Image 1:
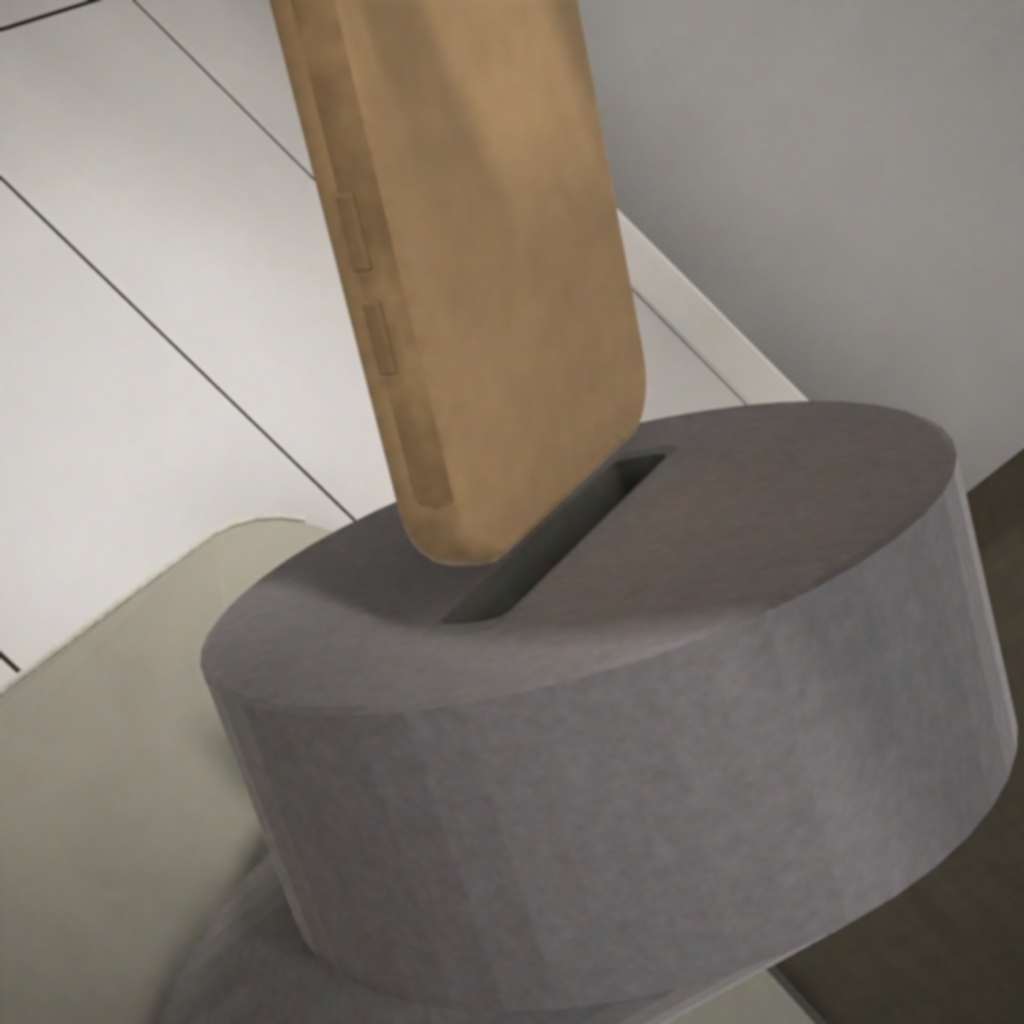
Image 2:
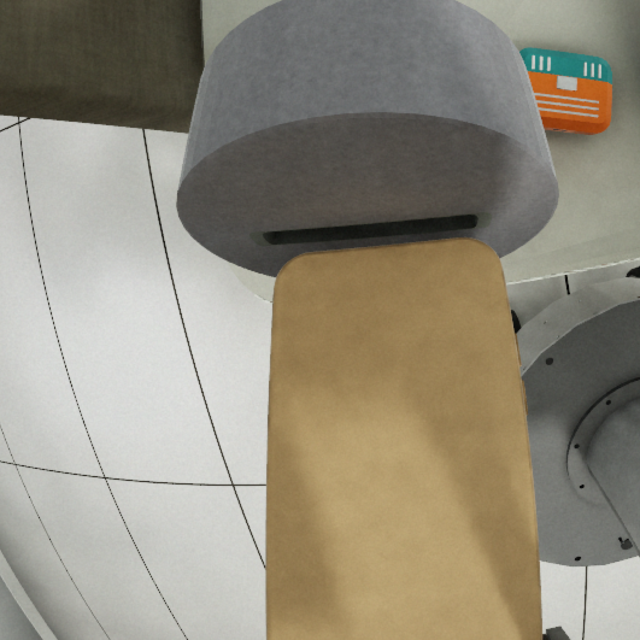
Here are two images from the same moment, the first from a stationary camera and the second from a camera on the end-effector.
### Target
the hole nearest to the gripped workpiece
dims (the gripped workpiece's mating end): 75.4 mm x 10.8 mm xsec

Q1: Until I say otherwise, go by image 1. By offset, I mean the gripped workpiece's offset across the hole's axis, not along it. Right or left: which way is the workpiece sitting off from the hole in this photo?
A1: left

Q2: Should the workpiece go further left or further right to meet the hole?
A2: right

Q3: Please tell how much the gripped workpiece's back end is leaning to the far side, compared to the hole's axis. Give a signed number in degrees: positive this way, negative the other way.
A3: -4

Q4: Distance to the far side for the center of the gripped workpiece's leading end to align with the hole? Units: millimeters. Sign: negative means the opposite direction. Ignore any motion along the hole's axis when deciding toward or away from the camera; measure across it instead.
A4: +6.1

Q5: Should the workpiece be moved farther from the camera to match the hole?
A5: Yes

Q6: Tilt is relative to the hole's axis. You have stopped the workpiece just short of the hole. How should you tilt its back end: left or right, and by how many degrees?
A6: Left, 4°

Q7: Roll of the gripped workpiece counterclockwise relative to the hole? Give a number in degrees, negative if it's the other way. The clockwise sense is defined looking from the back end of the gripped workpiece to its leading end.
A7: -2

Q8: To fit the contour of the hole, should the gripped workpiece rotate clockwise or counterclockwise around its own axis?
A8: Counterclockwise
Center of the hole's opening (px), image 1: (566, 529)
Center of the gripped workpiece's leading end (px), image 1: (550, 496)
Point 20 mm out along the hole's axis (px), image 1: (534, 421)
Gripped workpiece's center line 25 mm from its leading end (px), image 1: (519, 355)
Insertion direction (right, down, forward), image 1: [0.28, 0.92, 0.26]
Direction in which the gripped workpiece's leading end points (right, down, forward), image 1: [0.21, 0.92, 0.34]
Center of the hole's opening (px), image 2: (368, 231)
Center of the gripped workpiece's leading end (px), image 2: (385, 249)
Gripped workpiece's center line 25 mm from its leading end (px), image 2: (390, 319)
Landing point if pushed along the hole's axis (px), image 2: (384, 227)
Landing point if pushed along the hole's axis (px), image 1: (563, 541)

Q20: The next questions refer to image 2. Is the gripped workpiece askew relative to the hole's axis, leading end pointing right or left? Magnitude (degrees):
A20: Left, 1 degree

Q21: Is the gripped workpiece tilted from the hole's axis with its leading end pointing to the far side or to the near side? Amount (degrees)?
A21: Far side, 6 degrees

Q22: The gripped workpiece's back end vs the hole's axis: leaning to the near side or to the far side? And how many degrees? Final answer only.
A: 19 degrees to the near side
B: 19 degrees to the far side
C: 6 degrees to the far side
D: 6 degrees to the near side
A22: D
